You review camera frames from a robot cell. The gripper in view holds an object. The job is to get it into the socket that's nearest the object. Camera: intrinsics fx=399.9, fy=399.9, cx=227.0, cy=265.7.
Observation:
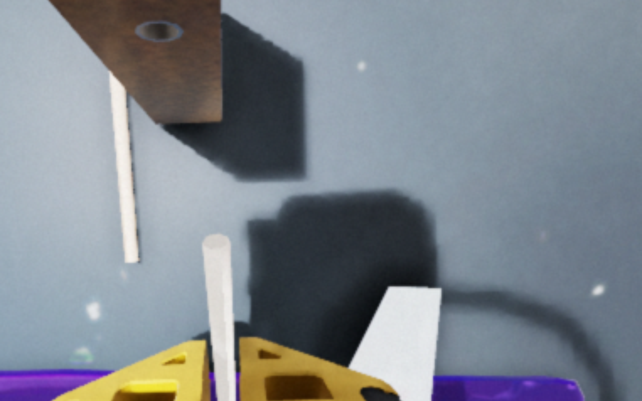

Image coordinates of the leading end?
(216, 241)

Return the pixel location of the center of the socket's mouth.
(159, 31)

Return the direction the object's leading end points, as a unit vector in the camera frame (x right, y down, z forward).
[-0.03, -0.75, -0.67]

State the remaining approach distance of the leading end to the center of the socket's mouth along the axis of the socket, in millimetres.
31.3 mm

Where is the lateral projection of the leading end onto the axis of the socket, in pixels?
(173, 248)

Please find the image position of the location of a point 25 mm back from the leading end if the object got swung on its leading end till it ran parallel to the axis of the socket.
(222, 374)

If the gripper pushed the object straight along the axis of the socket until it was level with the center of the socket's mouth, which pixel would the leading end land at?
(207, 51)

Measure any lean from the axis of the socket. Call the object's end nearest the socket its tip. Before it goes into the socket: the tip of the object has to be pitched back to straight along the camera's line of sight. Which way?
Away from the lens

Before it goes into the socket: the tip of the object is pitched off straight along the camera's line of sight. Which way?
Toward the lens

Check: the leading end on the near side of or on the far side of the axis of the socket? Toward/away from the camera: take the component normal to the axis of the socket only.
far side

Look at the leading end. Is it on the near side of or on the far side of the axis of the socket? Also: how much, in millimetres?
8.0 mm to the far side

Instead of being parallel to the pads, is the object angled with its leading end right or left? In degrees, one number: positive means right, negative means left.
0

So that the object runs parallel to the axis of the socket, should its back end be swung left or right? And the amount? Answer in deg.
2° left

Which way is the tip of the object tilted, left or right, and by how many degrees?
Left, 2 degrees
